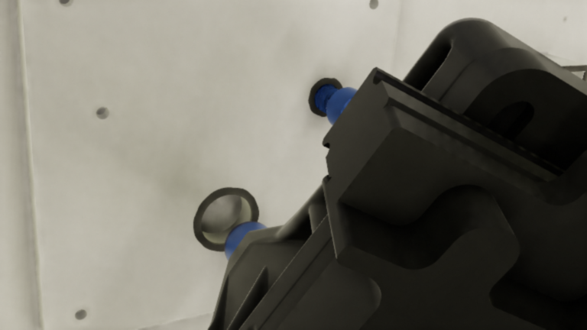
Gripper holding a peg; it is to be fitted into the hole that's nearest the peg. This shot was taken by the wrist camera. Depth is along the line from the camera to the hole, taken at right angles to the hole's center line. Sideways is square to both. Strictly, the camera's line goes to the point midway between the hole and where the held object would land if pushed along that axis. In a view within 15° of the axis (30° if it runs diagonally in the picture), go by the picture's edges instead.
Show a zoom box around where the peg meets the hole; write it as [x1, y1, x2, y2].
[160, 160, 300, 300]
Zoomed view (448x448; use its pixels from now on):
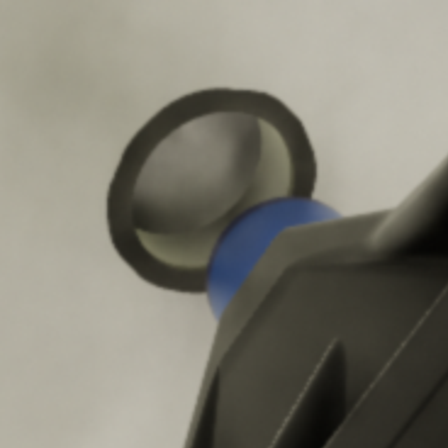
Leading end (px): (285, 275)
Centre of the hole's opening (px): (214, 192)
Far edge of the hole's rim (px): (262, 244)
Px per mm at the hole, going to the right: 10.3
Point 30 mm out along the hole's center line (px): (349, 341)
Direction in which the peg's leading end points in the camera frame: [-0.30, -0.14, 0.94]
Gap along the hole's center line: 6 mm
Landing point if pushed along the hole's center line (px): (262, 249)
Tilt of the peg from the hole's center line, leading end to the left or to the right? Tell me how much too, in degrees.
0°
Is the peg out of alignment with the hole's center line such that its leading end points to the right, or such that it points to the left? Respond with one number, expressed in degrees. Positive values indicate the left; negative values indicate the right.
0
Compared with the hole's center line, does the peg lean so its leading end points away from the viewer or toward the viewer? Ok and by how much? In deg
Away, 18°
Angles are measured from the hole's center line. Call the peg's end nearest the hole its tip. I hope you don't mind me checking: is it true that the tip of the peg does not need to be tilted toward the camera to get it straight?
No
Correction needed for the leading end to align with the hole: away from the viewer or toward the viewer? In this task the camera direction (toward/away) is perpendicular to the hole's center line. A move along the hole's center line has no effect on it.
Toward
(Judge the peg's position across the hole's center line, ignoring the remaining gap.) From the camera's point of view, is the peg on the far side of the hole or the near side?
The far side
